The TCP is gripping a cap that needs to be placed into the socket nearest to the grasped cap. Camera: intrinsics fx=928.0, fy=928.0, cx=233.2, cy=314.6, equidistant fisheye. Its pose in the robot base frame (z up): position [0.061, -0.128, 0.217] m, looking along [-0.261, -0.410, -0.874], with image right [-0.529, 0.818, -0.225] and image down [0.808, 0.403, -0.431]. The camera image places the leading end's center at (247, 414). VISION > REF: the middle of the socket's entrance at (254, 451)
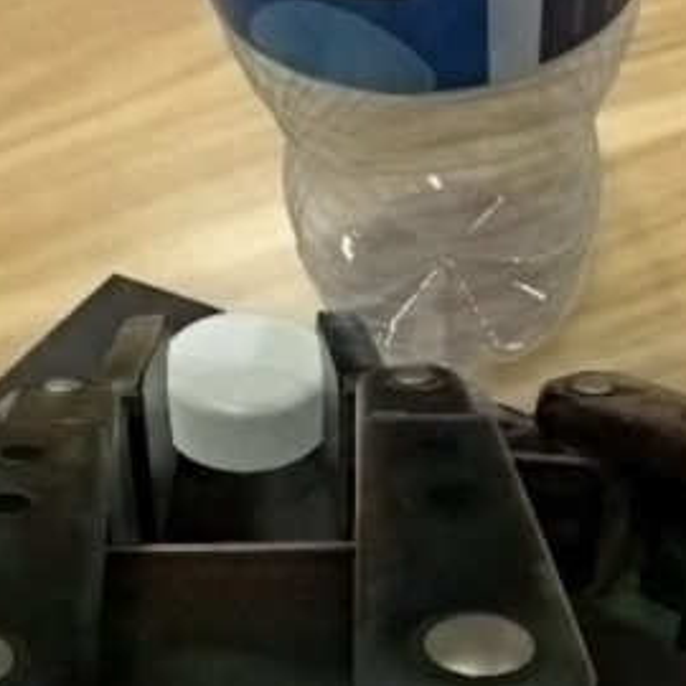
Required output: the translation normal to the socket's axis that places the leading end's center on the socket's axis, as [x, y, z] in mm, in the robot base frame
[-6.8, -1.8, -4.9]

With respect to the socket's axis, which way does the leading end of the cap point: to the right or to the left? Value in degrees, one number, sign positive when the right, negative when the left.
10

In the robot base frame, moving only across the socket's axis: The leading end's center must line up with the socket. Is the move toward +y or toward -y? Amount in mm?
-y, 2 mm

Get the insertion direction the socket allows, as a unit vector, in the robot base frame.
[0.59, 0.00, -0.81]

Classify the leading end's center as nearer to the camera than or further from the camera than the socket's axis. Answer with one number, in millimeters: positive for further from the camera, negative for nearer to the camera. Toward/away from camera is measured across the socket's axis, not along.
-8

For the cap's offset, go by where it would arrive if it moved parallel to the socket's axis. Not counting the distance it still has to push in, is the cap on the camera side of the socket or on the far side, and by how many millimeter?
On the camera side, 8 mm.

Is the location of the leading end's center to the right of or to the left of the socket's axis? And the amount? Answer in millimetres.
left, 2 mm

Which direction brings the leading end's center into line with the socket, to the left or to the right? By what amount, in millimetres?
right, 2 mm

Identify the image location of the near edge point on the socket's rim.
(245, 505)

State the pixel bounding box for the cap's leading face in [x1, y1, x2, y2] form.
[164, 365, 330, 471]

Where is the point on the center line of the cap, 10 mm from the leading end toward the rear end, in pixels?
(245, 361)

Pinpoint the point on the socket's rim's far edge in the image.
(263, 403)

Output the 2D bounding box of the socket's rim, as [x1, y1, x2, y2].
[177, 401, 331, 507]

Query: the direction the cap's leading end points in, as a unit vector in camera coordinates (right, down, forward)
[0.04, 0.83, 0.55]

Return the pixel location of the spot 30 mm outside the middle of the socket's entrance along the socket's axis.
(282, 303)

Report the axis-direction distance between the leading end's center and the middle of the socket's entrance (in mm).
15 mm

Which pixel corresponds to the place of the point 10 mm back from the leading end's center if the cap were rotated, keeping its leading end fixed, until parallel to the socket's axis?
(256, 362)

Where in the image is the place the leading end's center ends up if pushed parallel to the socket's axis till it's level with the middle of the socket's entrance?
(235, 482)
